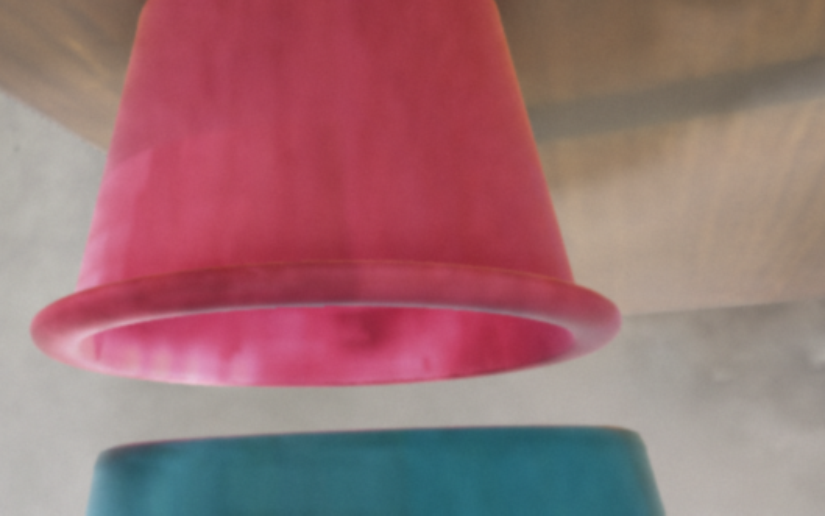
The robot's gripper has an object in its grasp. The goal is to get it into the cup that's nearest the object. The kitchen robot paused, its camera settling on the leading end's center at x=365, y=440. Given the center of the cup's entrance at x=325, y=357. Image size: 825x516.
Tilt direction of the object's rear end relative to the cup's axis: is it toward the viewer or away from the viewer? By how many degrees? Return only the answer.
1° away
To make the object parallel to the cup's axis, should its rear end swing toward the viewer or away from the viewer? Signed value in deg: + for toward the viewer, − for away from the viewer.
+1
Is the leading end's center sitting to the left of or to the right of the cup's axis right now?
right
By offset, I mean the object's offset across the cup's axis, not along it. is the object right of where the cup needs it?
yes
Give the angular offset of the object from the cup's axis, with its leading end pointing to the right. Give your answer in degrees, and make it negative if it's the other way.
-1
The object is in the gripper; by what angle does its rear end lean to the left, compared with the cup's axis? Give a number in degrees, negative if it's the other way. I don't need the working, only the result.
-1
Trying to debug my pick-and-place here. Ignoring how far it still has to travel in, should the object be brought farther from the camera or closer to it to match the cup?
Farther
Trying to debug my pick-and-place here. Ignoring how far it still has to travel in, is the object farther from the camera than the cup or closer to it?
Closer
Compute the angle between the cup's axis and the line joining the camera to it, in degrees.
82
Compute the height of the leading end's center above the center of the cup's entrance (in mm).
10.3
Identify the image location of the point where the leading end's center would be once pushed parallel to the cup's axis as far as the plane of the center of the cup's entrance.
x=361, y=343
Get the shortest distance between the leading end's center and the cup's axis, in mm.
10.6
